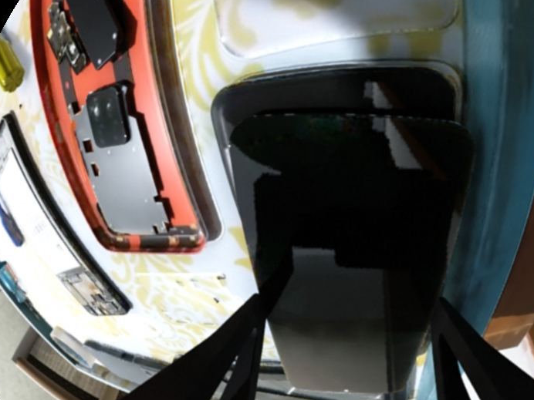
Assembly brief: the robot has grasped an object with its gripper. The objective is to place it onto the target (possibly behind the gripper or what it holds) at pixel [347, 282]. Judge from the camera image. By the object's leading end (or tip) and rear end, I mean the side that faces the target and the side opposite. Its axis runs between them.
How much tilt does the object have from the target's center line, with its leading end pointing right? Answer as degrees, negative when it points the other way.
2
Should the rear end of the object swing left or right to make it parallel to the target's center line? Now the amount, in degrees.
right, 2°
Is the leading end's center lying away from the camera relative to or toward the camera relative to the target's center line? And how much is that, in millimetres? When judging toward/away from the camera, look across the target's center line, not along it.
away, 11.7 mm
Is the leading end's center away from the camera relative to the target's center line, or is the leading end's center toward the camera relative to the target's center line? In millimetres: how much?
away, 11.7 mm
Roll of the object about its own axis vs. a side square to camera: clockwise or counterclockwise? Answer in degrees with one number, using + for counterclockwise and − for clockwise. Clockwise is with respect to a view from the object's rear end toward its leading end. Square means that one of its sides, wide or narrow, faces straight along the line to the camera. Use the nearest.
1
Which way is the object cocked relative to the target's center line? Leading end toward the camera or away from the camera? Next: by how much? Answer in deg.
away, 4°
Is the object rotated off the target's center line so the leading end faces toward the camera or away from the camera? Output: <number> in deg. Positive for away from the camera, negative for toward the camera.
4
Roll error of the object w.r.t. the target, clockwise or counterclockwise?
clockwise
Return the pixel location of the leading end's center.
(348, 314)
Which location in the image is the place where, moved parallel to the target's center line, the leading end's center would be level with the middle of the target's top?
(348, 299)
